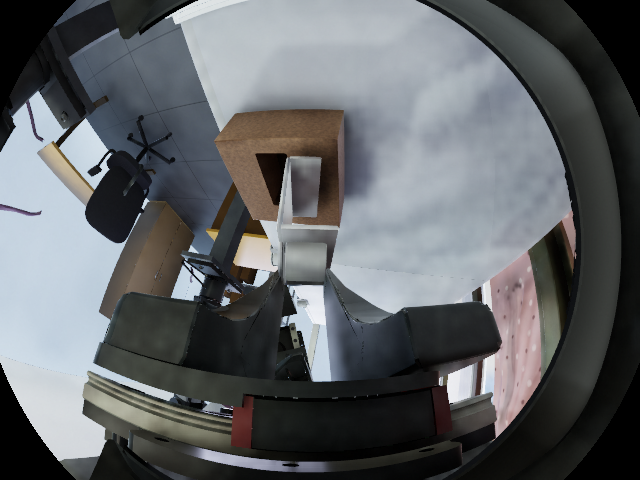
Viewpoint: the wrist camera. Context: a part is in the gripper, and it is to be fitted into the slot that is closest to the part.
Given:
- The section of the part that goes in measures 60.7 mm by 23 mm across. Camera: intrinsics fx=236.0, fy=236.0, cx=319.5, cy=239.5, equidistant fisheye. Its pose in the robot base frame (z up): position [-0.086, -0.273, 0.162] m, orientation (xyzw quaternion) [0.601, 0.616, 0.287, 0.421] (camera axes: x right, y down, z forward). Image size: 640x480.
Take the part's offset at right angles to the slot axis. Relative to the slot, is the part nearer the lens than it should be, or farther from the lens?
Nearer
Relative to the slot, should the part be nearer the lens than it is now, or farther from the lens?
Farther
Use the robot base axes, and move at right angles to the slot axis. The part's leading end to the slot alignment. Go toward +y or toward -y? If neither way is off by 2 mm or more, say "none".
-y
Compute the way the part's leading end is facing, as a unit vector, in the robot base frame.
[0.07, -0.19, -0.98]
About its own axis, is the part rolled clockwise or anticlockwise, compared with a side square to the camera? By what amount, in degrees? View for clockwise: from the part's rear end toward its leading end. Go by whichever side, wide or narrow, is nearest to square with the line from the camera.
anticlockwise, 2°
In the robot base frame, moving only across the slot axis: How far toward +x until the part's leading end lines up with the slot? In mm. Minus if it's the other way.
+4.0
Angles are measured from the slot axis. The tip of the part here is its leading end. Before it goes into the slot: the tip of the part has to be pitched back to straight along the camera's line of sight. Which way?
Toward the lens
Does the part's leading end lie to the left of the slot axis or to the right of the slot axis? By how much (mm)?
right, 19.5 mm
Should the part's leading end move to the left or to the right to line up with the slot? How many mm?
left, 19.5 mm
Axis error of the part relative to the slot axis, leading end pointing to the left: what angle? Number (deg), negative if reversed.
+8
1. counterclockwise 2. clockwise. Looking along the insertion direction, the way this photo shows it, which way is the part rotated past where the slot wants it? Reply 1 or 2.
2
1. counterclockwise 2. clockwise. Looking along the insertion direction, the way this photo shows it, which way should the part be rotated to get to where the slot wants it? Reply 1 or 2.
1
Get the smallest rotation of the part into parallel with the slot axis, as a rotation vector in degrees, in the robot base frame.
[11, 4, 0]
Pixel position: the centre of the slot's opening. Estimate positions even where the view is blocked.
[279, 182]
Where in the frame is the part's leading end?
[303, 188]
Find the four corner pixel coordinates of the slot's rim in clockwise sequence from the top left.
[254, 153], [286, 153], [299, 207], [273, 205]
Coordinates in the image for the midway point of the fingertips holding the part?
[303, 266]
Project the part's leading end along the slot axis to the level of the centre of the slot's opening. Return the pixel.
[305, 180]
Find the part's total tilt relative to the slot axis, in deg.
11°
